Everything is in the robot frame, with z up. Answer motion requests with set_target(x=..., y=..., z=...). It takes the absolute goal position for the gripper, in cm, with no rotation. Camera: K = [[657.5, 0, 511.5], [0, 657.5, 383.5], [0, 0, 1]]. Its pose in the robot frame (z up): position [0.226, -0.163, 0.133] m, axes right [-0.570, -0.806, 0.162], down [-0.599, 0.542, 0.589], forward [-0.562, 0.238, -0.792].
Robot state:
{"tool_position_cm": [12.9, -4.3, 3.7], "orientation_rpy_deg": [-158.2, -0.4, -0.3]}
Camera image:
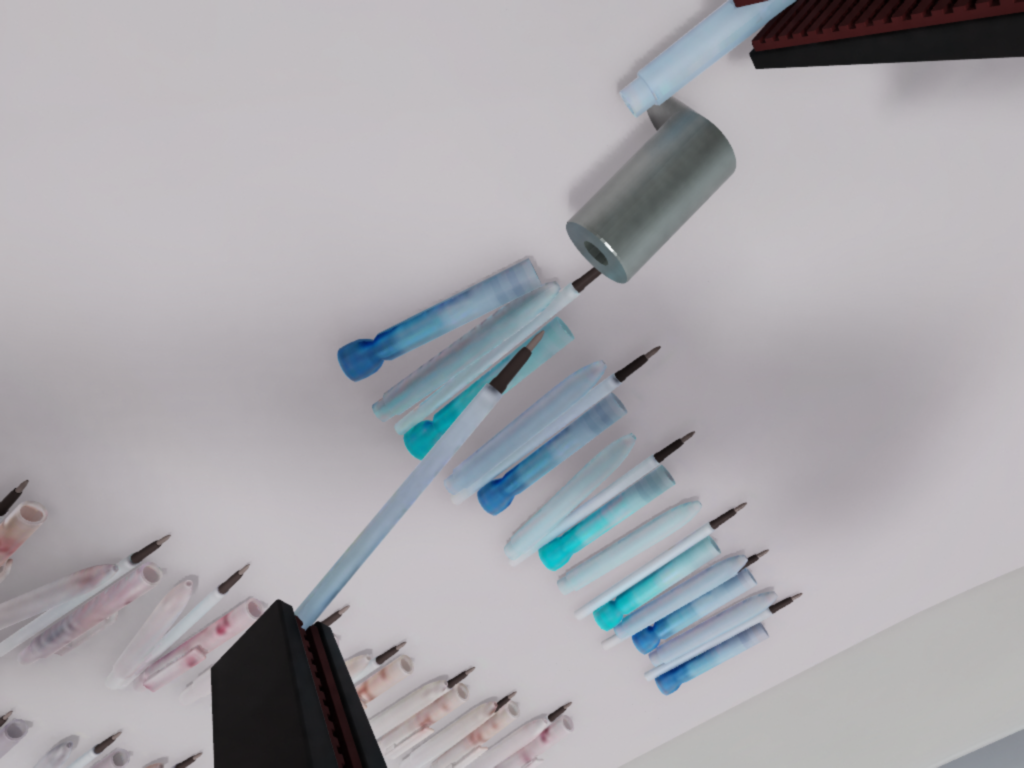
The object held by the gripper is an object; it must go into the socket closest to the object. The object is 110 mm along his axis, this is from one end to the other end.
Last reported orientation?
[-158.2, -0.4, -0.3]
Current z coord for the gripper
3.7
